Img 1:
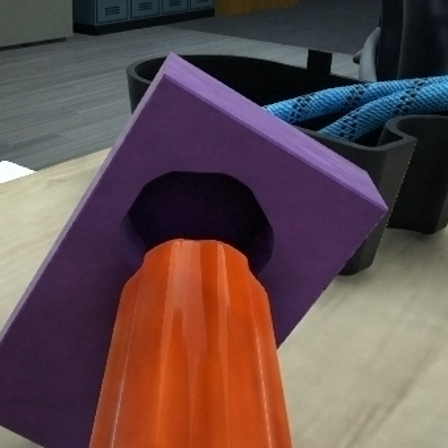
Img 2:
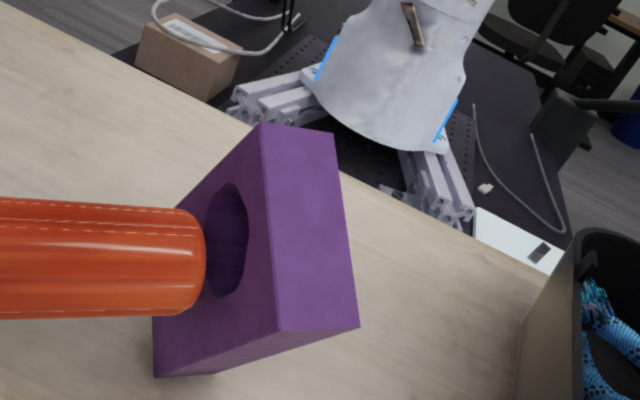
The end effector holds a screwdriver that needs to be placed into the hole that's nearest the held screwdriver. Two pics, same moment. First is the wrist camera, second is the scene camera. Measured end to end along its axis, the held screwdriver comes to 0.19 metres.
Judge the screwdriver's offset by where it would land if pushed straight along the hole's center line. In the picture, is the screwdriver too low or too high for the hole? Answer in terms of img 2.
It's too low in the picture.

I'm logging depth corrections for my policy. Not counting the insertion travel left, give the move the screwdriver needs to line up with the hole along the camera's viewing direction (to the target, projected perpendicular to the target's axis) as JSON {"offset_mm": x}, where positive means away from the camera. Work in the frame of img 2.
{"offset_mm": -6}
